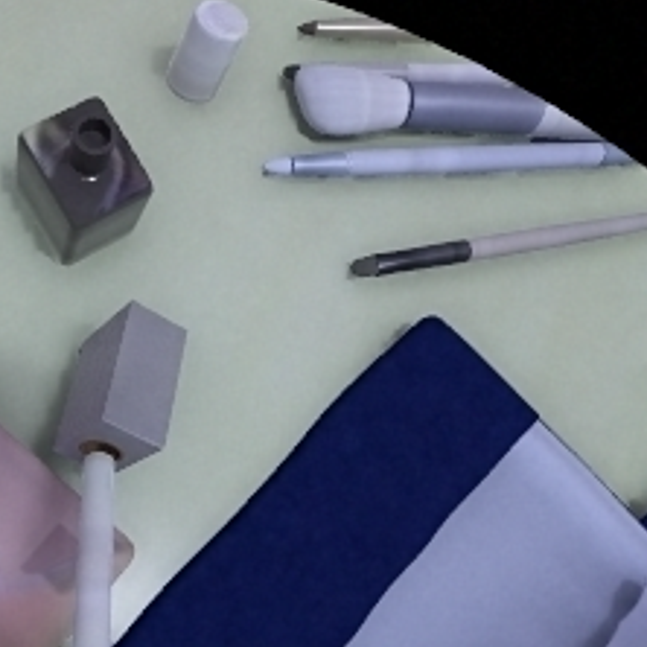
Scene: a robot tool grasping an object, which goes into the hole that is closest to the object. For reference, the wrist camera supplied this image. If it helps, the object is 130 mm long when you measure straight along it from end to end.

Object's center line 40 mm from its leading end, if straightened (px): (57, 627)
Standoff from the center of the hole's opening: 3 mm
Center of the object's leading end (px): (99, 458)
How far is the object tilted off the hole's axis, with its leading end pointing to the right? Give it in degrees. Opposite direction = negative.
-9
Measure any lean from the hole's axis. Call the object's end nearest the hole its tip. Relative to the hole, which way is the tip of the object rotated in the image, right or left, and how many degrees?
Left, 9 degrees
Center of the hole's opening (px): (101, 451)
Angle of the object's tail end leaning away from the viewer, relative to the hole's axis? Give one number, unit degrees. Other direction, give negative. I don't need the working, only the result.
-13
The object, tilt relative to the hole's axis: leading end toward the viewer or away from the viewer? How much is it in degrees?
Away, 13°
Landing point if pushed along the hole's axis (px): (102, 445)
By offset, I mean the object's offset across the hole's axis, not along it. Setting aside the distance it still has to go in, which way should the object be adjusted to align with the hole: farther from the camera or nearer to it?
Farther
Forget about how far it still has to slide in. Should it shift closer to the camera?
No
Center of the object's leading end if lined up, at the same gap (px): (98, 464)
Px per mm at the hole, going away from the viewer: 1.8
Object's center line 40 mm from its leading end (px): (92, 619)
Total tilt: 16°
